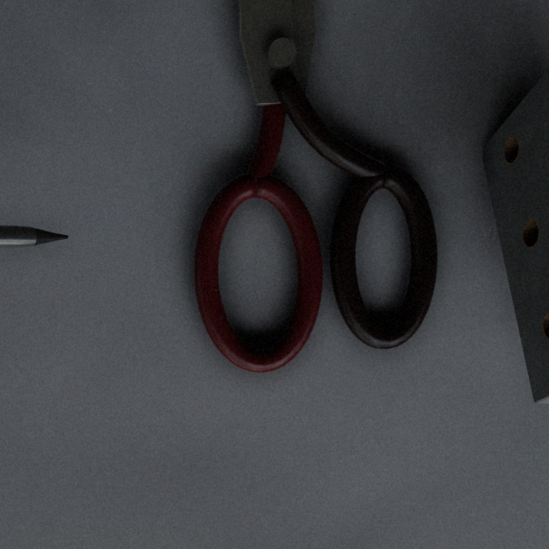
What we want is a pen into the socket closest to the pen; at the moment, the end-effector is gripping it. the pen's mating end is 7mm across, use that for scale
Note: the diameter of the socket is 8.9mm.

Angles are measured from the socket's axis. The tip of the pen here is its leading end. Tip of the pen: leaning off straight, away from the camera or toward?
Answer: Away
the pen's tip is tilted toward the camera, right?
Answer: no
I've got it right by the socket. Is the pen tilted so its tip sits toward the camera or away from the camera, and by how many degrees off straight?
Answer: Tip away from the camera, 35°
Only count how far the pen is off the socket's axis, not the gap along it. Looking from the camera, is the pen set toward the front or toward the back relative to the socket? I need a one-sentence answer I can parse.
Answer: It is set toward the back.
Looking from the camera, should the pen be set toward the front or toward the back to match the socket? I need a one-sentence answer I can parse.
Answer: It should be set toward the front.
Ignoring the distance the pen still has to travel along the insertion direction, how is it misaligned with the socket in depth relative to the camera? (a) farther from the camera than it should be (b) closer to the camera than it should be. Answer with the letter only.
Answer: a
